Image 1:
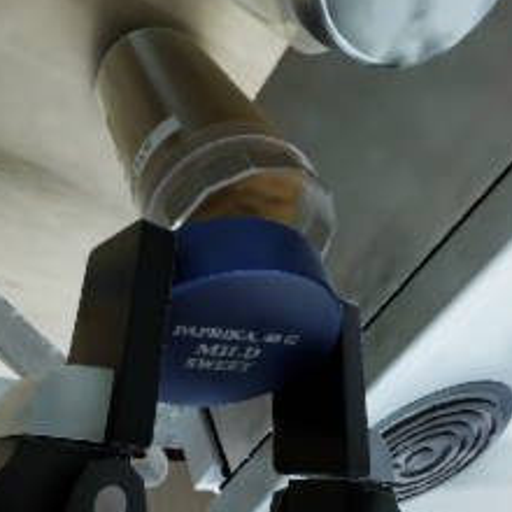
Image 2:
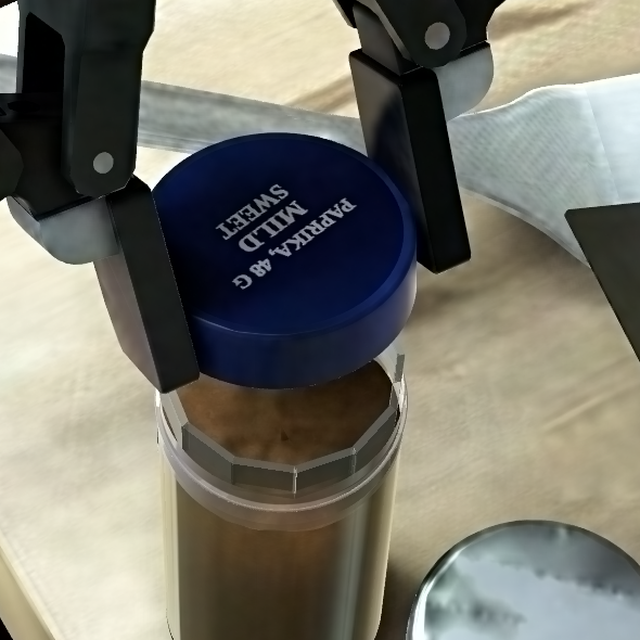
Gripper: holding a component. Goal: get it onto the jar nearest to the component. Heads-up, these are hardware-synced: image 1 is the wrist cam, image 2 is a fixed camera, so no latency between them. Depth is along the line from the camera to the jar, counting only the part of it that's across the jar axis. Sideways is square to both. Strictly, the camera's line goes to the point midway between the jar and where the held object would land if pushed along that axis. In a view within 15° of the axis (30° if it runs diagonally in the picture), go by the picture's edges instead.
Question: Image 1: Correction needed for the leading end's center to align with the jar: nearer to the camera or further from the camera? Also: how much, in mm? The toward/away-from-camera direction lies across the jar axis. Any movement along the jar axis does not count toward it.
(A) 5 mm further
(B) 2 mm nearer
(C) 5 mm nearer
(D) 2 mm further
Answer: B
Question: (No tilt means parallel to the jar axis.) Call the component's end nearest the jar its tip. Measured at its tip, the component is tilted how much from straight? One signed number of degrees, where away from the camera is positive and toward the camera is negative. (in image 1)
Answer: -3°
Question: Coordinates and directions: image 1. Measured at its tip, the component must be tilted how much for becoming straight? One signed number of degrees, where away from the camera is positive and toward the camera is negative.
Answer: +3°
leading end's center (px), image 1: (217, 298)
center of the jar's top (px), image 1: (253, 247)
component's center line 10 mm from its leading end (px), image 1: (226, 334)
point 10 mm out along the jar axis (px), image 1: (270, 275)
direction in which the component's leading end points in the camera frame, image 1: [-0.17, -0.68, 0.72]
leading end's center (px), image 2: (277, 281)
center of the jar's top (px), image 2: (283, 363)
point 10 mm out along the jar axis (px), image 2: (285, 334)
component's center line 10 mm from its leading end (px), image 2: (277, 242)
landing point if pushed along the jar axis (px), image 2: (276, 301)
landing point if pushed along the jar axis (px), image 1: (208, 278)
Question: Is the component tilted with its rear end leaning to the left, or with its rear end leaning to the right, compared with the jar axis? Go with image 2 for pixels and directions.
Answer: left
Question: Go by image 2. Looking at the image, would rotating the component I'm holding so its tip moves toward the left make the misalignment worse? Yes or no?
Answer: No
